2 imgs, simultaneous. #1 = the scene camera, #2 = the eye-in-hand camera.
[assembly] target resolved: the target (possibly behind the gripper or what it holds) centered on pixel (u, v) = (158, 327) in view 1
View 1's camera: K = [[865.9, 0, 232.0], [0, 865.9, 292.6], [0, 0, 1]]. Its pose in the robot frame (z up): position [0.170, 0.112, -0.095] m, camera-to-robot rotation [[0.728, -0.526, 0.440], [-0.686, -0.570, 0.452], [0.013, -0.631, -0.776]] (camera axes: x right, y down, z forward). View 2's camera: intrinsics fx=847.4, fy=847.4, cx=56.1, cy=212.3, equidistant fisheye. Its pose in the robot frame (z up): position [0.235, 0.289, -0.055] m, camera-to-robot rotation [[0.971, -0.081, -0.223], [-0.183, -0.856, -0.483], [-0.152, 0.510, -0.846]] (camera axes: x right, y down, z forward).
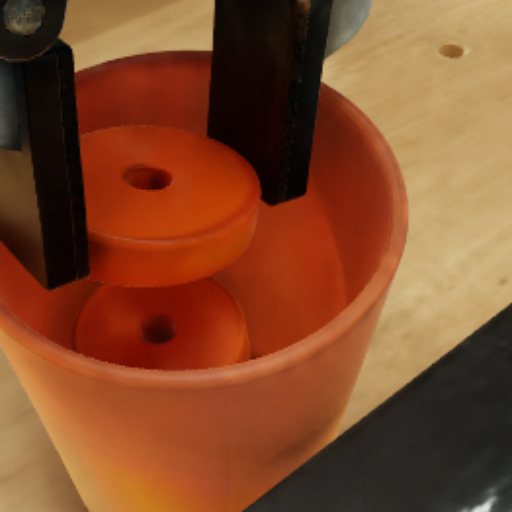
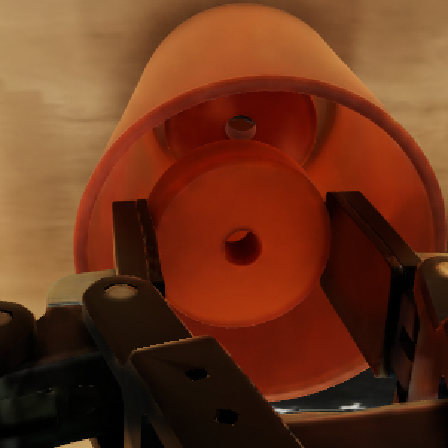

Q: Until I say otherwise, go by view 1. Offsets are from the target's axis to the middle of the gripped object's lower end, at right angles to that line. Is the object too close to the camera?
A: Yes.
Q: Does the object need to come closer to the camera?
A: No.
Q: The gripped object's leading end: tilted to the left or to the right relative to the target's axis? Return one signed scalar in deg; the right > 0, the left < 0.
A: -4
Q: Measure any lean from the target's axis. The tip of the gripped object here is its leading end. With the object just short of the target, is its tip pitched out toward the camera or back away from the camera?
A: Out toward the camera
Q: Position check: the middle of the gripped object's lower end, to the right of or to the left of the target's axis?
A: Left
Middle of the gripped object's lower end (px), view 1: (145, 224)
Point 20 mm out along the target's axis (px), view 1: (153, 265)
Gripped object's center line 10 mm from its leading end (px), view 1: (145, 174)
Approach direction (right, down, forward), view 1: [-0.01, 0.63, 0.78]
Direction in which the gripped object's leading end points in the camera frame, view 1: [-0.06, 0.78, 0.63]
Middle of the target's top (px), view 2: (241, 129)
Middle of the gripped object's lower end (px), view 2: (232, 225)
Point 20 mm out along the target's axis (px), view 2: (244, 168)
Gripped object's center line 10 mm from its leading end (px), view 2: (241, 245)
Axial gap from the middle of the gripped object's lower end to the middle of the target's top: 37.0 mm
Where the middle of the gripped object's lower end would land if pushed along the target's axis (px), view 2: (228, 145)
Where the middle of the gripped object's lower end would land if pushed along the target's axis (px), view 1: (157, 348)
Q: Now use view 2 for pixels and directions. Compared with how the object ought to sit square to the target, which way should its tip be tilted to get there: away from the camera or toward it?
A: Toward it
